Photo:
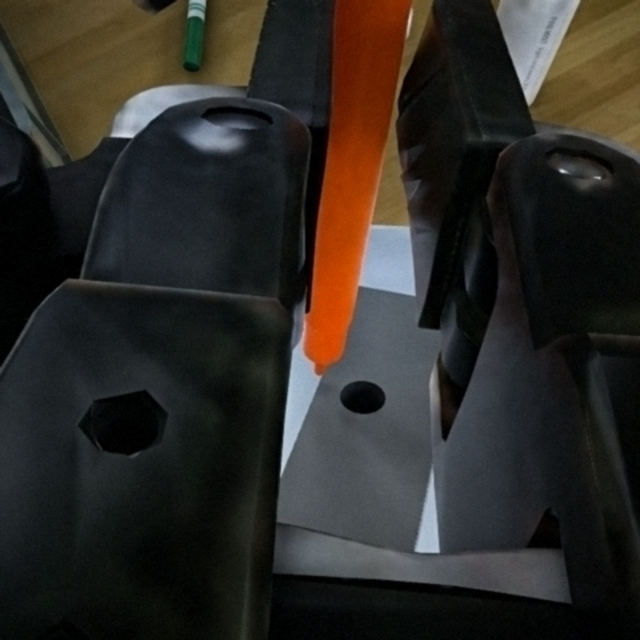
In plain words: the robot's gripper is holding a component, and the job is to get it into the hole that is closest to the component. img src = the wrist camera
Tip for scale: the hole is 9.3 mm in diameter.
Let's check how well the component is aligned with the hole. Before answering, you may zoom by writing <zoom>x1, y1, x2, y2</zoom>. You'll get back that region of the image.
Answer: <zoom>250, 250, 460, 460</zoom>
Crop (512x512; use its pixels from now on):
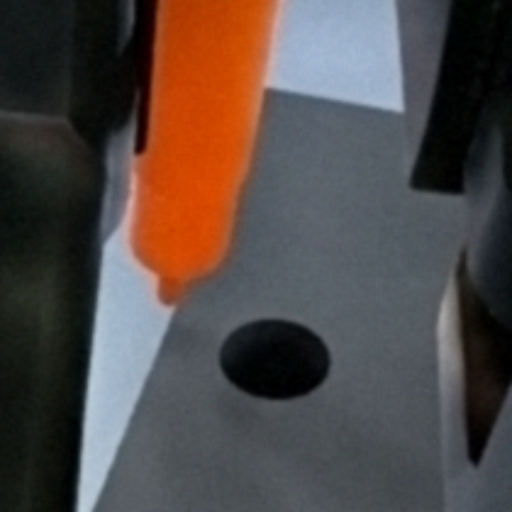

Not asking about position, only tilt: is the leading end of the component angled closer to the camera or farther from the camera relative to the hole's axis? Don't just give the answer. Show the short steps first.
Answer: If it were straight, the component would be seen about 46° from end-on
It's seen about 33° from end-on
Its tail end leans 46 - 33 = 13° closer to the camera, so its leading end points farther from the camera
Answer: farther

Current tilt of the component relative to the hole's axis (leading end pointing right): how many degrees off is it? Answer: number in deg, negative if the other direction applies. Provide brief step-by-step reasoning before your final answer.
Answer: Leading end at [168, 300]
30 mm back along its center line: [202, 74]
If it were straight, that would be at [173, 6]
The difference has a component of 32.8 px right
At about 13.86 px/mm, that's 32.8 / 13.86 = 2.4 mm
Its tail end leans asin(2.4 / 30) = 5° that way, so its leading end points left
Answer: -5

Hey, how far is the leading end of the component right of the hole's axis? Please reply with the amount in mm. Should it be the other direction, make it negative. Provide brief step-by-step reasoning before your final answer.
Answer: Leading end at [168, 300], hole at [274, 358]
Gap along the axis ≈ 2.2 mm
Pushed straight in, it lands at [168, 318]
Its miss has a component of 108.4 px left
Scale that way ≈ 11.88 px/mm
Offset = 108.4 / 11.88 = 9.1 mm
Answer: -9.1

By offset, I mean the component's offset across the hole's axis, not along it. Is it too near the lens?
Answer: No

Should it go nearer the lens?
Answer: Yes

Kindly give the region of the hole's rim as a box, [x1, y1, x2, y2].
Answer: [219, 319, 330, 399]

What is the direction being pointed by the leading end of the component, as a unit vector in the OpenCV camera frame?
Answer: [-0.08, 0.59, 0.80]
